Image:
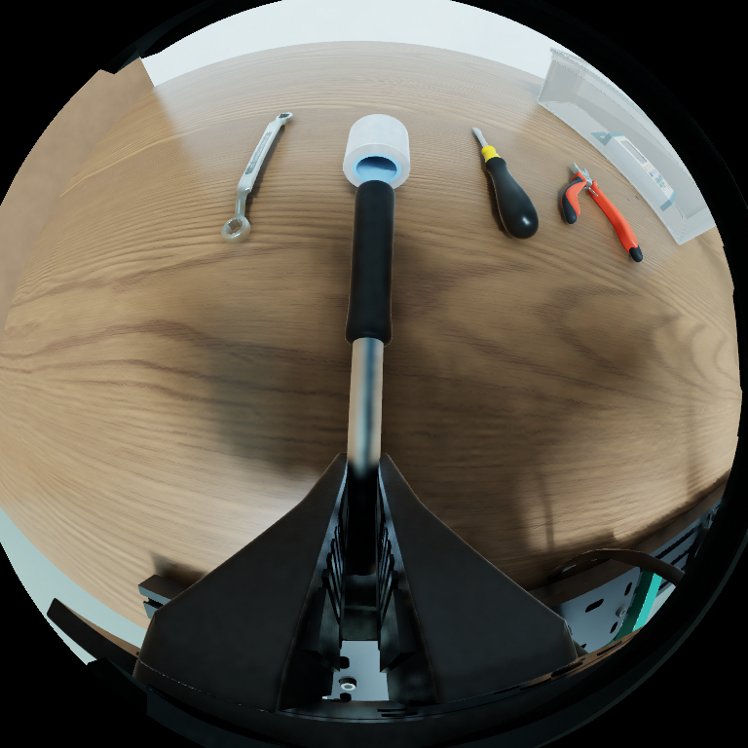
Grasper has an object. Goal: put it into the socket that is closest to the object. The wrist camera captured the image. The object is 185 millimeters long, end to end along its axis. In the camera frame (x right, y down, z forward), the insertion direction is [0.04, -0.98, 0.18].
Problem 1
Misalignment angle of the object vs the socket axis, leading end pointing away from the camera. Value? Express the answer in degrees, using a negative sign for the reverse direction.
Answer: 6
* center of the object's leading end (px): [375, 189]
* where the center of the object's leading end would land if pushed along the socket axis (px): [376, 170]
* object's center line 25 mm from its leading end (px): [373, 221]
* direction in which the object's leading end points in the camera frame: [0.04, -0.96, 0.28]
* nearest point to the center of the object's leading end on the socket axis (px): [375, 188]
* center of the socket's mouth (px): [376, 169]
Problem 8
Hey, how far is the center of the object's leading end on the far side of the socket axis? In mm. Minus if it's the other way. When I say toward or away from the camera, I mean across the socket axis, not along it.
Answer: 1
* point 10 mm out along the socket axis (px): [375, 180]
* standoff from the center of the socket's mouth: 16 mm
